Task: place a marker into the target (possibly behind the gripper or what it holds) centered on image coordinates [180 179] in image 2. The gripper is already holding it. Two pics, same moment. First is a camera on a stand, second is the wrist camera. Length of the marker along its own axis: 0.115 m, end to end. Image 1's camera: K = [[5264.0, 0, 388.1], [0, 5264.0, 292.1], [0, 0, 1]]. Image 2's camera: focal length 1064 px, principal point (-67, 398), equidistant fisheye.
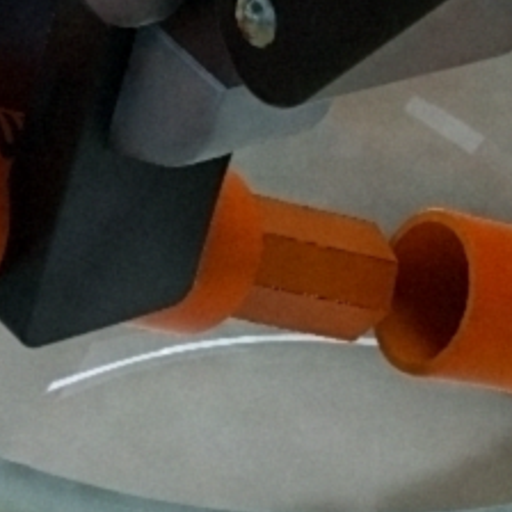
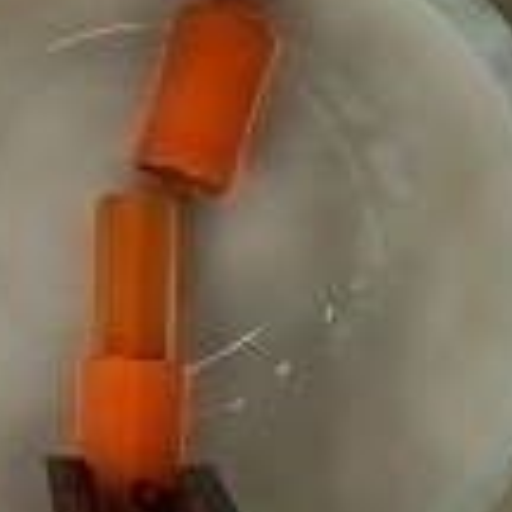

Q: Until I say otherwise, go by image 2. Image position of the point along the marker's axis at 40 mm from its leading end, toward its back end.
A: (129, 444)
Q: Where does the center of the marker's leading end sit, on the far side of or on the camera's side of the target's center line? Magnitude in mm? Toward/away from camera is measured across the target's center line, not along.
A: far side, 2.0 mm
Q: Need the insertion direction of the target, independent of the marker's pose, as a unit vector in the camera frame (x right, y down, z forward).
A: [0.30, -0.95, -0.08]
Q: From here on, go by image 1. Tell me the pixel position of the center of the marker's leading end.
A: (345, 279)
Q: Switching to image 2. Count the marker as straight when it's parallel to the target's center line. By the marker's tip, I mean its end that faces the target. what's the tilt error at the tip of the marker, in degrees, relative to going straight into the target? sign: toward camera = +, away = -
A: -6°
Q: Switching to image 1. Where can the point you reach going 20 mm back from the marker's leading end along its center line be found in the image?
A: (231, 254)
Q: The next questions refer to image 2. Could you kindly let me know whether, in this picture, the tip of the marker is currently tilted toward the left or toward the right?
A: The tip is tilted toward the left.
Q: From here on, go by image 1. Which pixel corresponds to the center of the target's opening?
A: (423, 292)
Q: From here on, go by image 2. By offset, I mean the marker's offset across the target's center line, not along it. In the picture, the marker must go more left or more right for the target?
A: More right
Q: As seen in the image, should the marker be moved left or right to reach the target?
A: Right
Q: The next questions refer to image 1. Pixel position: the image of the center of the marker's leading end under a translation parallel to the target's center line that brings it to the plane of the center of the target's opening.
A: (387, 287)
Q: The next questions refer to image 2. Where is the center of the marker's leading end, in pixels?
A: (137, 201)
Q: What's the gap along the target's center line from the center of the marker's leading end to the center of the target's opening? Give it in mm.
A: 5.6 mm
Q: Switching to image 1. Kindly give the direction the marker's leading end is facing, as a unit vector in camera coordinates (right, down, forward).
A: [0.57, 0.12, 0.82]
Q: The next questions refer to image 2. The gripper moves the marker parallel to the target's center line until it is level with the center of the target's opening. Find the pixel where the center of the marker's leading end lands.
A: (147, 170)
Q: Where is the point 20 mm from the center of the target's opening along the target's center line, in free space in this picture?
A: (145, 294)
